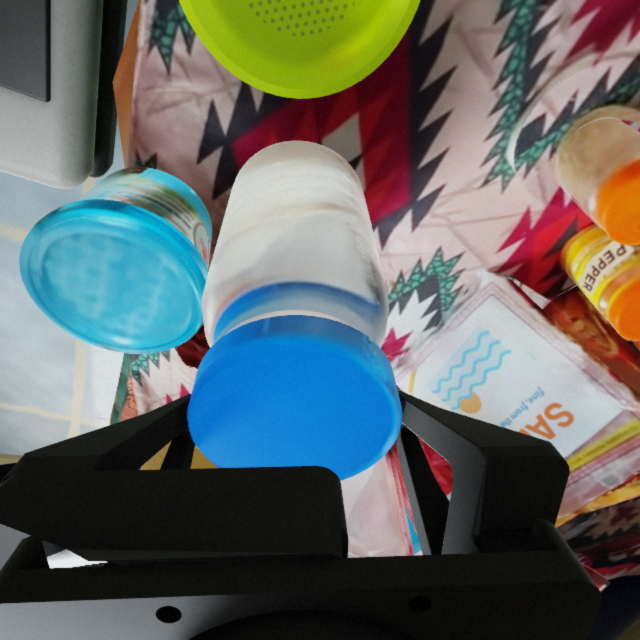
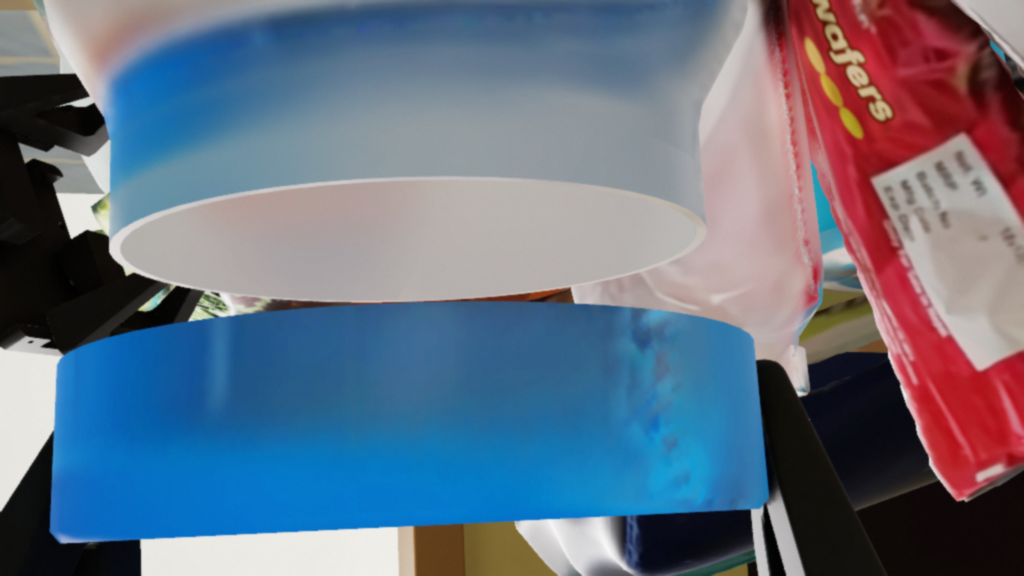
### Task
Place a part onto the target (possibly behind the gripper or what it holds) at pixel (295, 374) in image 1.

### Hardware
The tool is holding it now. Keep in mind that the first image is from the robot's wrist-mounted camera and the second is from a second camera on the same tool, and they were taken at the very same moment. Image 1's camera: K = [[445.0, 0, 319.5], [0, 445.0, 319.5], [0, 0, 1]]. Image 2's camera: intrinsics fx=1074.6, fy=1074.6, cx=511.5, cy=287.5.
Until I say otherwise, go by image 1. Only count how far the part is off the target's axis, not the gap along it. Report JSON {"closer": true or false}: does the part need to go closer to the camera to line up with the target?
{"closer": false}

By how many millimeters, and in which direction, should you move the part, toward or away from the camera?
5.6 mm away from the camera

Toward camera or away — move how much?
5.6 mm away from the camera.

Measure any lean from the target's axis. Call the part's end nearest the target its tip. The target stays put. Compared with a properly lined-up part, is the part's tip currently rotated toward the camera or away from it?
The tip is rotated 2° away from the camera.

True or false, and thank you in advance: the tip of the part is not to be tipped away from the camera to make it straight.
True

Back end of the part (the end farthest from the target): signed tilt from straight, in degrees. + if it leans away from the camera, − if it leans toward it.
-2°
